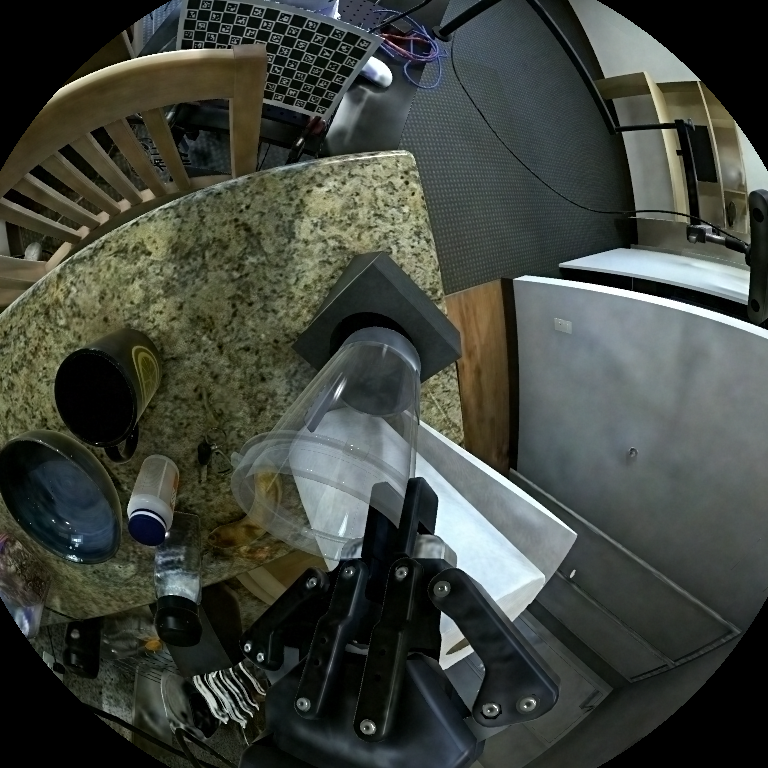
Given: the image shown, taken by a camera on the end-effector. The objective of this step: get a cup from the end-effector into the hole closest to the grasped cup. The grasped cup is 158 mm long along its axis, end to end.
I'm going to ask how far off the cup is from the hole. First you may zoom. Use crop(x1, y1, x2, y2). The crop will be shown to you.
crop(240, 250, 560, 570)
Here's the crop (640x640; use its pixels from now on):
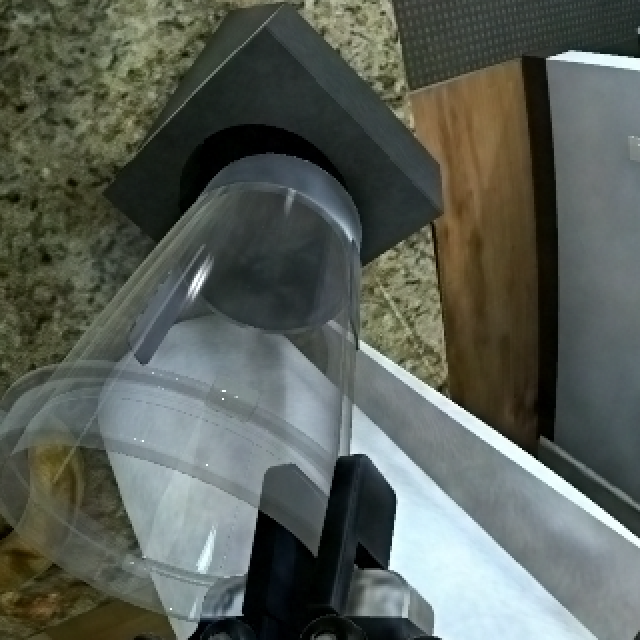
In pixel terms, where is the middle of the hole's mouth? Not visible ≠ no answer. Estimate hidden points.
(261, 203)
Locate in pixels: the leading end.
(279, 226)
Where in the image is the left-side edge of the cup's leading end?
(204, 196)
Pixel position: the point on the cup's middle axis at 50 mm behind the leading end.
(252, 296)
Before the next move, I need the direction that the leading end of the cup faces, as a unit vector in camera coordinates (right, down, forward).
[0.19, -0.58, 0.79]
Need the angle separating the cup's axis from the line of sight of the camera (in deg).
34 degrees
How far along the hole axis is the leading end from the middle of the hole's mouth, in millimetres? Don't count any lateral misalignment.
6.3 mm
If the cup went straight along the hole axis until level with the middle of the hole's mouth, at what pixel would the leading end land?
(282, 218)
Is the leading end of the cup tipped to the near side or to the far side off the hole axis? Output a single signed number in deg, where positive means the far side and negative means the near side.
0
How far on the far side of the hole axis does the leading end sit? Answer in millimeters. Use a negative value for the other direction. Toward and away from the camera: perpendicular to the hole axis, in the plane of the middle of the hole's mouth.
3.6
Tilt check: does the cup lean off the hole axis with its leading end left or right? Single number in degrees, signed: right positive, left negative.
1
